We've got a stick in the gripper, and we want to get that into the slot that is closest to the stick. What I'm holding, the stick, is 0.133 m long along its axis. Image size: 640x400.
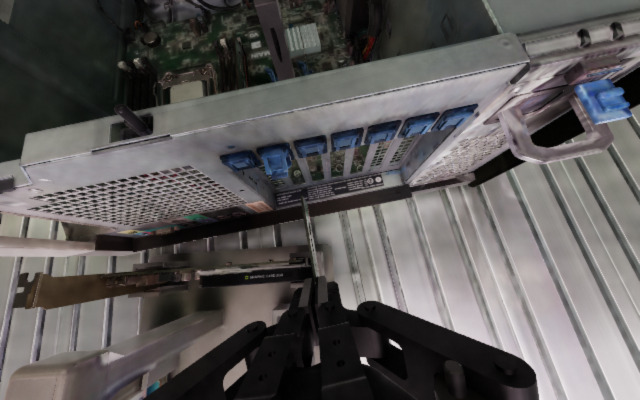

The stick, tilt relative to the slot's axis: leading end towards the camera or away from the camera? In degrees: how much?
1 deg towards
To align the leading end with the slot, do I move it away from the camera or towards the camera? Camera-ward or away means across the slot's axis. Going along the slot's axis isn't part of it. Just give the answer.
Towards
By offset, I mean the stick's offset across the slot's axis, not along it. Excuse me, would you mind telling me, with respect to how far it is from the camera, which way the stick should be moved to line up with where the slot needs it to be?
Nearer the camera
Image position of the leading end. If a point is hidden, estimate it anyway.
[304, 199]
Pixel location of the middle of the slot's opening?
[277, 46]
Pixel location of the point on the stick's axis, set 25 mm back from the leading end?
[309, 231]
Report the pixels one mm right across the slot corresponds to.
1.2
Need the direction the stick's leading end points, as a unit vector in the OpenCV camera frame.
[-0.18, -0.95, 0.24]
